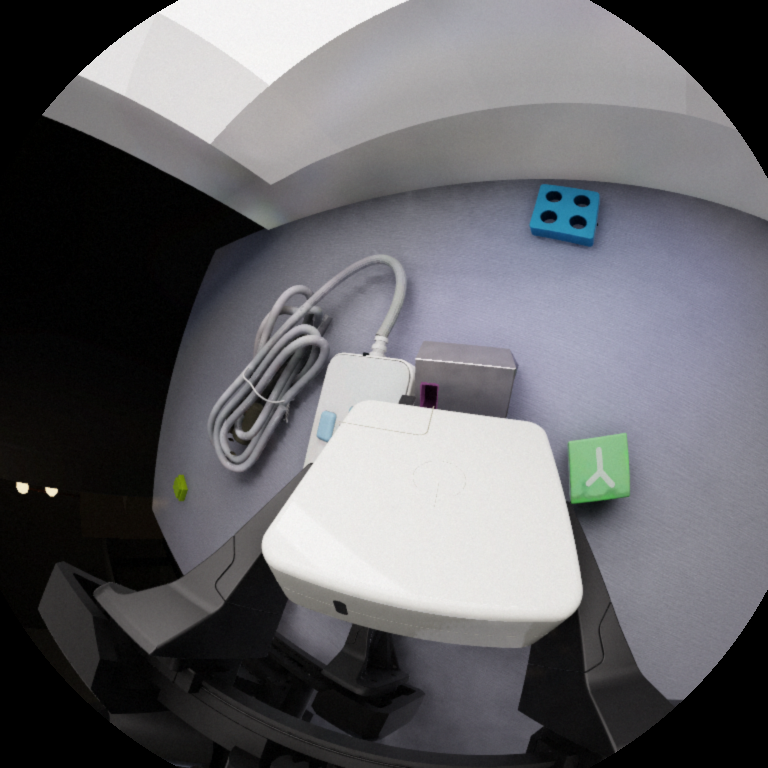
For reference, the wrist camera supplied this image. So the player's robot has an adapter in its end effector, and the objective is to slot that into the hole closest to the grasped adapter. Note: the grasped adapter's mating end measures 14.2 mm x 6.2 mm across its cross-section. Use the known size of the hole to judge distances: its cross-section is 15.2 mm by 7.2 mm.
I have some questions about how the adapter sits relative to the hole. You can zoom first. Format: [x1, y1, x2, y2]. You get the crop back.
[340, 370, 490, 520]
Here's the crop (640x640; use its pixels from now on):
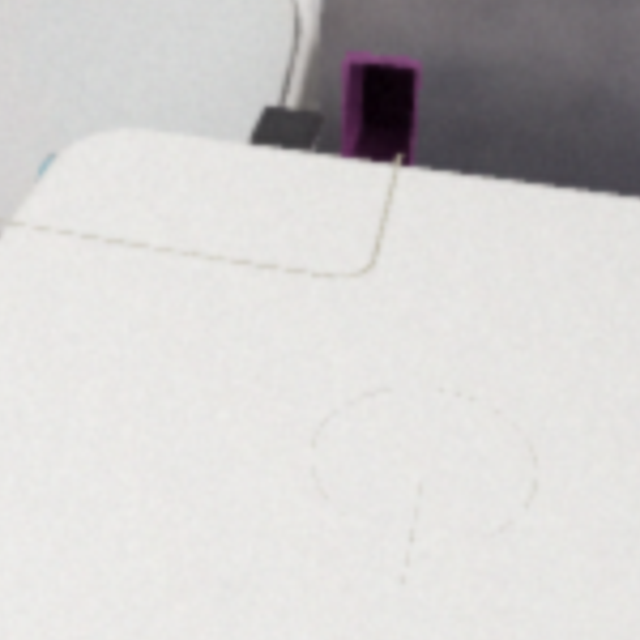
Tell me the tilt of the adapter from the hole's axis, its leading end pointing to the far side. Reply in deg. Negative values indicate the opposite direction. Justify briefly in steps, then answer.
If it were straight, the adapter would be seen about 33° from end-on
It's seen about 32° from end-on
Its tail end leans 33 - 32 = 1° to the near side, so its leading end points to the far side
=> 1
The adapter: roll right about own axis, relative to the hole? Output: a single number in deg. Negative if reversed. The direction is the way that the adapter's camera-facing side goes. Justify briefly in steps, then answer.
Across its leading end, its midline runs from (261, 161) to (319, 170)
Matched to the hole, that would run from (261, 162) to (319, 169)
So it's rolled about 2° right
=> 2
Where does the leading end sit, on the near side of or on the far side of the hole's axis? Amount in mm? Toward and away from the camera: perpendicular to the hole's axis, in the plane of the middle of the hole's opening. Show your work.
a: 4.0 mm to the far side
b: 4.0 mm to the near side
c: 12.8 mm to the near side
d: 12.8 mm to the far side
Leading end at (290, 166), hole at (378, 127)
Gap along the axis ≈ 6.4 mm
Pushed straight in, it lands at (301, 135)
Its miss has a component of 31.7 px to the far side
Scale that way ≈ 7.93 px/mm
Offset = 31.7 / 7.93 = 4.0 mm
=> a
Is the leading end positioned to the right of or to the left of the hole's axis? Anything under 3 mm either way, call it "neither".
Left
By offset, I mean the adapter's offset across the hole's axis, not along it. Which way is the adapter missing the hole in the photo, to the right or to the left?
It's missing it to the left.
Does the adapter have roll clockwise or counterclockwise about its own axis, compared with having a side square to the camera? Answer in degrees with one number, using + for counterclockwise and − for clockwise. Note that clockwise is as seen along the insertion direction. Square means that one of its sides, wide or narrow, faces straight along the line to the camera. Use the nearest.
15
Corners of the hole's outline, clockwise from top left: (348, 61), (416, 68), (407, 191), (342, 183)
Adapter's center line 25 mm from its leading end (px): (235, 306)
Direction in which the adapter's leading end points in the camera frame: [0.26, -0.43, 0.87]
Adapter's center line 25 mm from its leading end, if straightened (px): (234, 310)
